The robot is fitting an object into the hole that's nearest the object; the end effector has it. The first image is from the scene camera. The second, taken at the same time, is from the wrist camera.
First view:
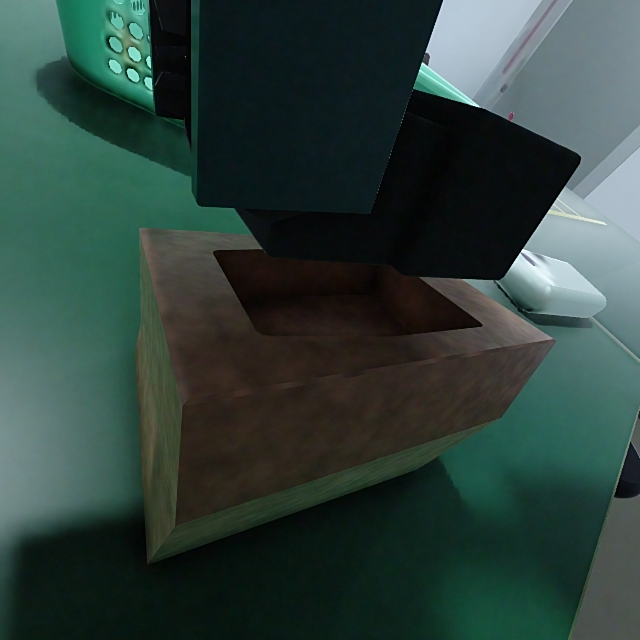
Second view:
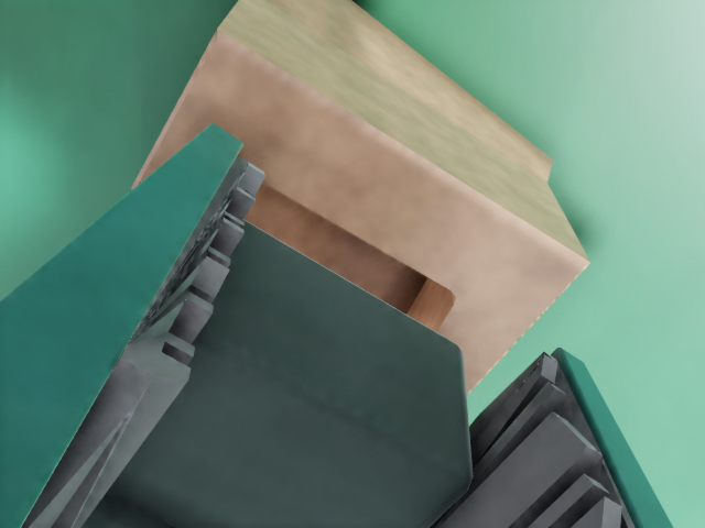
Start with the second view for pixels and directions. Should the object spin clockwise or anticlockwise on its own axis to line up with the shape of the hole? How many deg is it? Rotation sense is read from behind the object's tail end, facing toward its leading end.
0°
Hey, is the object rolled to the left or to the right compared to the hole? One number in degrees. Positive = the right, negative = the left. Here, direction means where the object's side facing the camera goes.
0
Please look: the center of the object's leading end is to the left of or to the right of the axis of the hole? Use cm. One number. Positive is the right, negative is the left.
-0.07
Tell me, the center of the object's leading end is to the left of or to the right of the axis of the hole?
Left
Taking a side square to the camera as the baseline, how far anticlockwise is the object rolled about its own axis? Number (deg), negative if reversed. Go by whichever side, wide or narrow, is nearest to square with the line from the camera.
-15
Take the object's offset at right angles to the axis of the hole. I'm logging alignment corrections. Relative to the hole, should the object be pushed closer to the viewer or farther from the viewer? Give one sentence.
It should be pushed farther from the viewer.
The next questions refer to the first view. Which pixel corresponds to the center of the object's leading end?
(357, 229)
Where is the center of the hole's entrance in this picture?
(345, 284)
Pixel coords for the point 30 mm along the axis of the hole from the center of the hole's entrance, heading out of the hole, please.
(381, 171)
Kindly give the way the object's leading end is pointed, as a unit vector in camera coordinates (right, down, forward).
[-0.30, 0.79, 0.53]
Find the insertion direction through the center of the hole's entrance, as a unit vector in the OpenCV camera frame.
[-0.24, 0.83, 0.50]
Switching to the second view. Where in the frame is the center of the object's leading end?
(245, 421)
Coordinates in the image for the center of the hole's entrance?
(258, 374)
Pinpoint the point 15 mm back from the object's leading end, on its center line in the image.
(222, 496)
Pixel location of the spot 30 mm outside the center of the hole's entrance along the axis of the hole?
(233, 508)
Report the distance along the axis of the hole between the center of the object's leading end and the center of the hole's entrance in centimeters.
1.64 cm
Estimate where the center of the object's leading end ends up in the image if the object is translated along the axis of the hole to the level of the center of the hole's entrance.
(257, 356)
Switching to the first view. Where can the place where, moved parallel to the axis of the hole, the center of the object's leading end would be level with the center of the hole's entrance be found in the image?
(339, 288)
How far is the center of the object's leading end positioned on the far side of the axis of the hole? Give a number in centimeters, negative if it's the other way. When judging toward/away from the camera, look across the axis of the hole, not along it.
-0.36
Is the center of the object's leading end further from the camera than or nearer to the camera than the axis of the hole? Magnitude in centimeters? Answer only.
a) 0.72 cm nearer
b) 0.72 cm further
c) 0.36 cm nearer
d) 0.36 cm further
c
